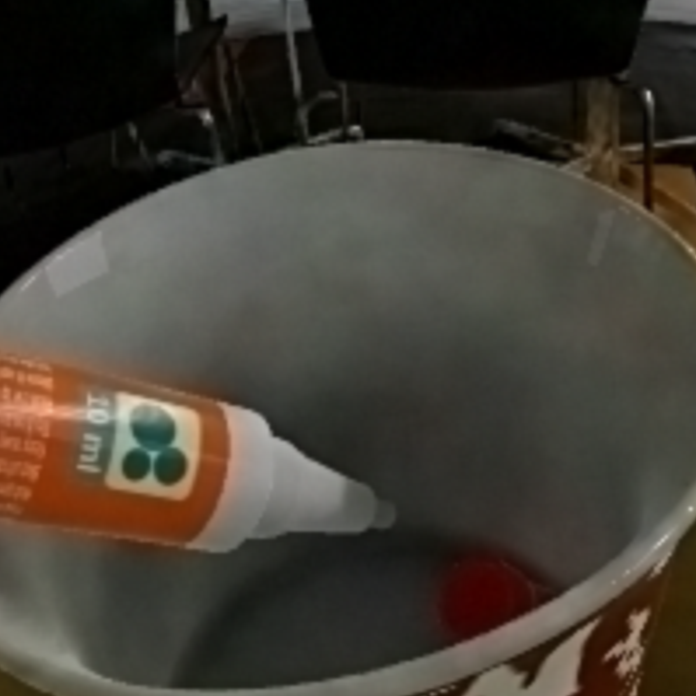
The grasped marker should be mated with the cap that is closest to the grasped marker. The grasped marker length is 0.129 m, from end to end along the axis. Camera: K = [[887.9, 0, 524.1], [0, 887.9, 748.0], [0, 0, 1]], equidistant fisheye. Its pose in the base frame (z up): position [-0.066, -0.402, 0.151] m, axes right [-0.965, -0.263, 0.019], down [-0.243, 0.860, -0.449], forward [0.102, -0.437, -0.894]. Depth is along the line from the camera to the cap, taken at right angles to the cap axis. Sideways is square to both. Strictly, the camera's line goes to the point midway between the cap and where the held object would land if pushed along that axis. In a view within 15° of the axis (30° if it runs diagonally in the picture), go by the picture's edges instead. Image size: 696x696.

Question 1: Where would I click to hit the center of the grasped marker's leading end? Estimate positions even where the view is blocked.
[389, 516]
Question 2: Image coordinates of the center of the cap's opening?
[475, 601]
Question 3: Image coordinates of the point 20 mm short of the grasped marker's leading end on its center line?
[265, 488]
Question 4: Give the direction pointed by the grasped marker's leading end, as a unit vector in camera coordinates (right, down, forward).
[0.62, -0.01, 0.78]
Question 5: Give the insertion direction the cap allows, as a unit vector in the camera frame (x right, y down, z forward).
[0.55, 0.06, 0.84]
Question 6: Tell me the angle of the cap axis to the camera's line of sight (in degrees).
38
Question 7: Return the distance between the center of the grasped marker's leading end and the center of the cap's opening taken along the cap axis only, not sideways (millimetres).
29.6
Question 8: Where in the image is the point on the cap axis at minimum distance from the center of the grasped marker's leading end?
[347, 560]
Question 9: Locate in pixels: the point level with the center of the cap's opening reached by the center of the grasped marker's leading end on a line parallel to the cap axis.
[514, 565]
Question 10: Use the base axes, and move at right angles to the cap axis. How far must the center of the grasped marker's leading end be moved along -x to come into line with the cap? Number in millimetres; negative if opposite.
-5.2
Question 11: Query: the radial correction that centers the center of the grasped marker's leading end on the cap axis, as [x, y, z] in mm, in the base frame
[5.2, 4.4, -5.8]
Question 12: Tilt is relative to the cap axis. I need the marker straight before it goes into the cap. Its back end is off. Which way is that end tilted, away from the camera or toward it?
Away from the camera.
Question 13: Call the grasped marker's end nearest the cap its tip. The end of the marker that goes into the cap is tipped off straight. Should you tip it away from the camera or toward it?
away
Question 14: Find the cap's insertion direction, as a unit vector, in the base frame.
[-0.45, -0.46, -0.76]
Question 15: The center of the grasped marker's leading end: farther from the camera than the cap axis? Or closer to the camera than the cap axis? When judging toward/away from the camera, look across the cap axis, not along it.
closer
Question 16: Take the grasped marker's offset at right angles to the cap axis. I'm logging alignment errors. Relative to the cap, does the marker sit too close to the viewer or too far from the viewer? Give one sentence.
It sits too close to the viewer.
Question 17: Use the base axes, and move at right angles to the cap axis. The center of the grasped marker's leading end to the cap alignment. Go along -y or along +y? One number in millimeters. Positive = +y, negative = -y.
4.4
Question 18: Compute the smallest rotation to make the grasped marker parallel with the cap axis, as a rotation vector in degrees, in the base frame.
[4, -5, 0]
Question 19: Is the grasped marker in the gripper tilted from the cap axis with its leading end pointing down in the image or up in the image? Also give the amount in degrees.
5 degrees up
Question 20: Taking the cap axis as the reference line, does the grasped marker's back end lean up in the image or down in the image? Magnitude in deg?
5 degrees down
